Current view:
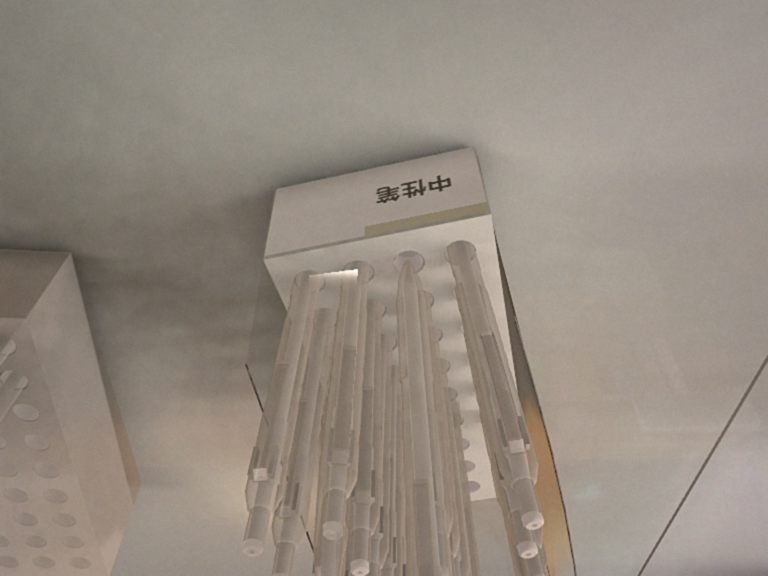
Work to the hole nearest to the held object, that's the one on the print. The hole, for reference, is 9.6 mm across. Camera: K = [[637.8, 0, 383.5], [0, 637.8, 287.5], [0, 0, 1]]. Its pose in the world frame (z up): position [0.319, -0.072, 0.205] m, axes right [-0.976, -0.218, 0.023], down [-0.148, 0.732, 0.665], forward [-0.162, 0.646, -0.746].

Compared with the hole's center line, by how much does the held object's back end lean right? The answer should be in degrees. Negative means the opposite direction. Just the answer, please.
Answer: 0
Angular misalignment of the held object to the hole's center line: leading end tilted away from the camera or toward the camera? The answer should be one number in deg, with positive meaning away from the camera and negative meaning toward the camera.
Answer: -1
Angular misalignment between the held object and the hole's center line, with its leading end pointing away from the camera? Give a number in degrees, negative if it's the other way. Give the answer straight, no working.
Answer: -1
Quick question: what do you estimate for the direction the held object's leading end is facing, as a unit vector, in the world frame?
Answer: [0.00, -0.02, -1.00]
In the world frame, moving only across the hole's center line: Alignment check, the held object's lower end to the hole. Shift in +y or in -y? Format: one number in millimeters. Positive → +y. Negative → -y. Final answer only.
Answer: 2
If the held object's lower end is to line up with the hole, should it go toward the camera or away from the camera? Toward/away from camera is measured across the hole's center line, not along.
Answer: Away
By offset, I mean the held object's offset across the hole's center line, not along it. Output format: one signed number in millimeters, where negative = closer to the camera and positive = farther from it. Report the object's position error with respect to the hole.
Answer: -3
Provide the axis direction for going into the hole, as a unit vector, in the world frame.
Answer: [0.00, 0.00, -1.00]
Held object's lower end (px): (407, 259)
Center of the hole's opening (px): (408, 263)
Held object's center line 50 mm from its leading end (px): (416, 379)
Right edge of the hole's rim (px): (423, 261)
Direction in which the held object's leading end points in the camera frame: [-0.02, -0.68, 0.73]
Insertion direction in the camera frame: [-0.02, -0.67, 0.75]
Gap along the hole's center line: 1 mm
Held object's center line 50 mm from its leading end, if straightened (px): (417, 377)
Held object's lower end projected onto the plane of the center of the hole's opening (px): (407, 256)
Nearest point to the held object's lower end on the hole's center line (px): (409, 265)
